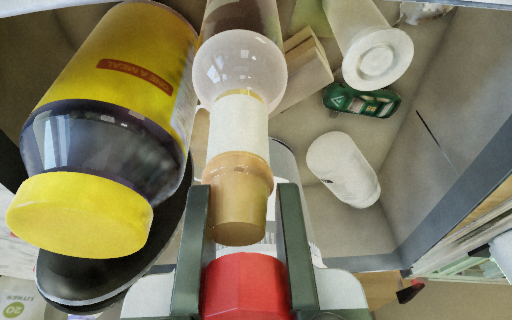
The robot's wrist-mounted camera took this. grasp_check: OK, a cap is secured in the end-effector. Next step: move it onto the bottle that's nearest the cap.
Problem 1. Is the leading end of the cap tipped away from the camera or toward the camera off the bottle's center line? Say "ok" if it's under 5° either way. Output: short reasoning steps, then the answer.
Leading end at [245, 272]
10 mm back along its center line: [246, 309]
If it were straight, that would be at [245, 311]
The difference has a component of 1.3 px toward the camera
At about 0.89 px/mm, that's 1.3 / 0.89 = 1.5 mm
Its rear end leans asin(1.5 / 10) = 9° that way, so its leading end points away from the camera
Answer: away

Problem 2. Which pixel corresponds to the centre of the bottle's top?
[236, 235]

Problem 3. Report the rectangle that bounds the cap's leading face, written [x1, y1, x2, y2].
[205, 251, 285, 290]

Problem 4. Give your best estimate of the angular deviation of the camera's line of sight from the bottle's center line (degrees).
65°

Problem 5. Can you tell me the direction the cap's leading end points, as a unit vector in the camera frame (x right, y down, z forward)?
[-0.03, -0.66, 0.75]

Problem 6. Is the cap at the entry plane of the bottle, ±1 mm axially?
no

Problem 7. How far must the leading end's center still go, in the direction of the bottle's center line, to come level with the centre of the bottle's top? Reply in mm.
11.6 mm

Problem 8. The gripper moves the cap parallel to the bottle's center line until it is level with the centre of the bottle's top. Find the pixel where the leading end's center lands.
[245, 235]

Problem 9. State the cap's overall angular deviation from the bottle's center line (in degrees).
8°
